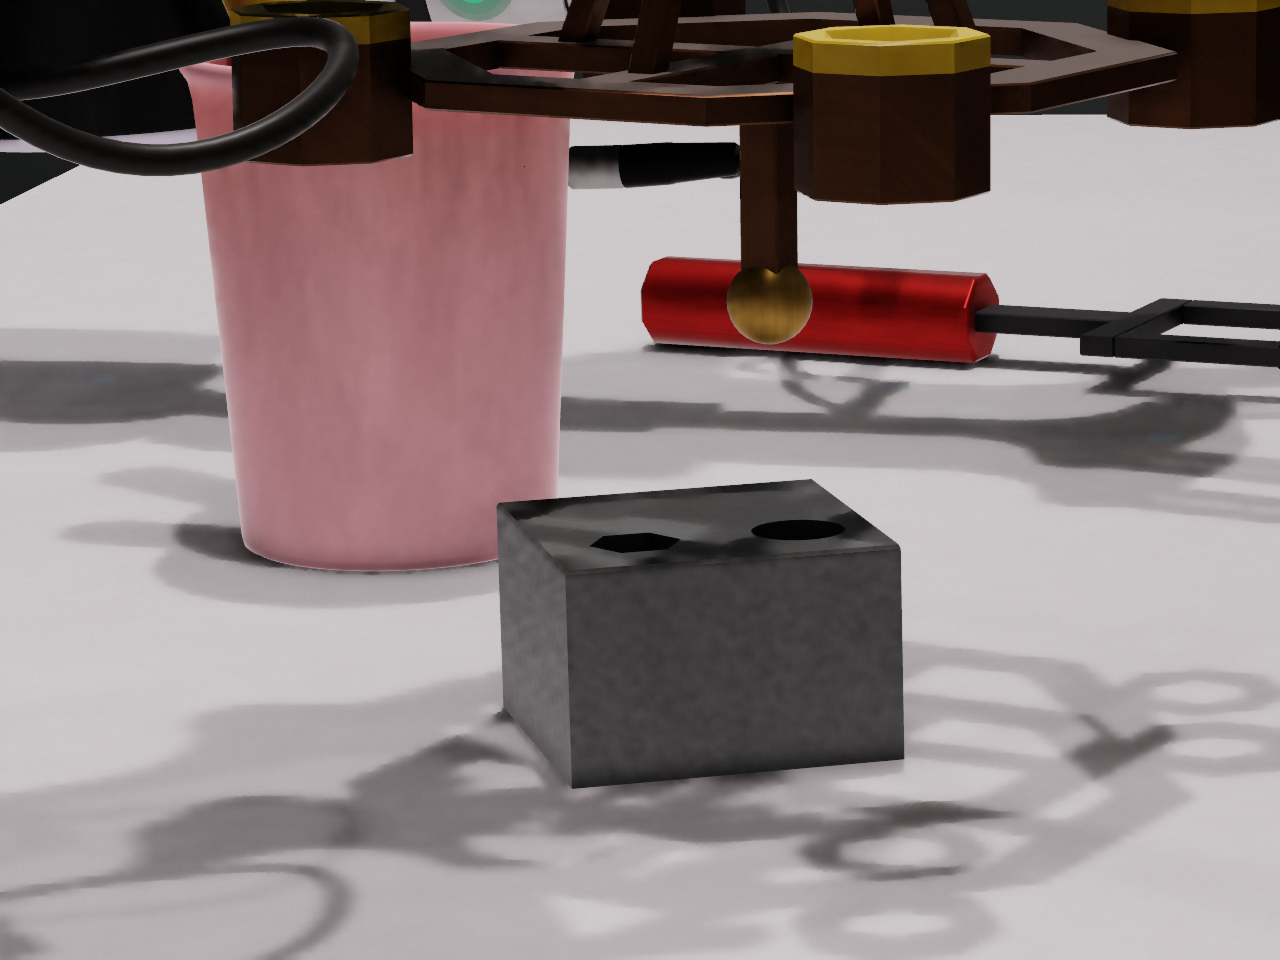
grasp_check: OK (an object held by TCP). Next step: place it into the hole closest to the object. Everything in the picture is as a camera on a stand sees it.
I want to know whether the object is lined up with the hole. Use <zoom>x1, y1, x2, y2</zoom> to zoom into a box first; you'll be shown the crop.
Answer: <zoom>240, 0, 1010, 770</zoom>
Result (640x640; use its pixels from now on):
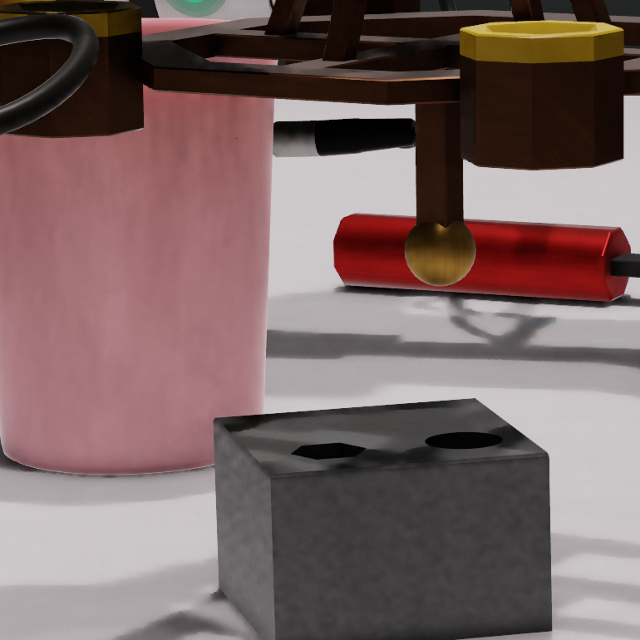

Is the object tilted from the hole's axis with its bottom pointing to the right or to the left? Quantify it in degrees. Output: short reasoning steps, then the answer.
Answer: Bottom at (440, 285)
30 mm back along its center line: (438, 107)
If it were straight, that would be at (436, 108)
The difference has a component of 2.5 px to the right
At about 6.02 px/mm, that's 2.5 / 6.02 = 0.4 mm
Its back end leans asin(0.4 / 30) = 1° that way, so its bottom points to the left
Final answer: 1° left

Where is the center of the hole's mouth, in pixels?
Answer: (463, 440)

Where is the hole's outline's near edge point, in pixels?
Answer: (464, 449)

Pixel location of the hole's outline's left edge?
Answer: (424, 441)

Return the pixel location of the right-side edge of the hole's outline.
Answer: (503, 439)

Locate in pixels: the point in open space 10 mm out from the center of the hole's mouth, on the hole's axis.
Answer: (462, 382)

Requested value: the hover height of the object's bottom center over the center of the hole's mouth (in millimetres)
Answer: 26.9

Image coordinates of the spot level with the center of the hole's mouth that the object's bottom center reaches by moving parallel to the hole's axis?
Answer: (444, 442)
